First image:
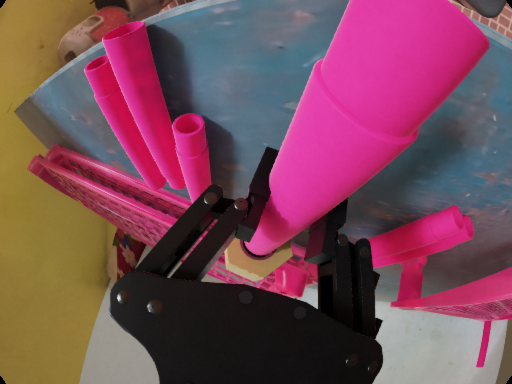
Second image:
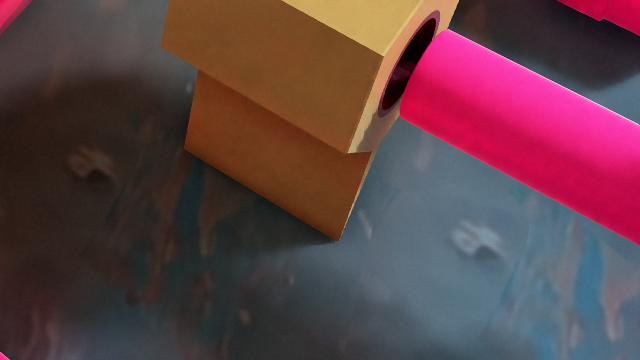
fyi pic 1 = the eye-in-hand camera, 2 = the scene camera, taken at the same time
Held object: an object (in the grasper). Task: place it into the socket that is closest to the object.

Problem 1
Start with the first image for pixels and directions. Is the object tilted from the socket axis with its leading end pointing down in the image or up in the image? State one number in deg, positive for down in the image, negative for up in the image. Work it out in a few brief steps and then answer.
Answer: Leading end at (260, 239)
50 mm back along its center line: (274, 221)
If it were straight, that would be at (276, 218)
The difference has a component of 3.0 px down in the image
At about 1.69 px/mm, that's 3.0 / 1.69 = 1.8 mm
Its back end leans asin(1.8 / 50) = 2° that way, so its leading end points up in the image
So: -2
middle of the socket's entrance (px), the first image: (259, 241)
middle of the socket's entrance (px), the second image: (409, 64)
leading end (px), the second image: (424, 73)
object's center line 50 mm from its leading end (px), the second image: (600, 165)
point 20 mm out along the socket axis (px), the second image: (476, 101)
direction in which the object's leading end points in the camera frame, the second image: [-0.84, -0.48, 0.26]
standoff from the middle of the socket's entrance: 4.5 mm
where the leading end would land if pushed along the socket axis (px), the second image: (409, 65)
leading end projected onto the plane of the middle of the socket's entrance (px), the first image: (259, 240)
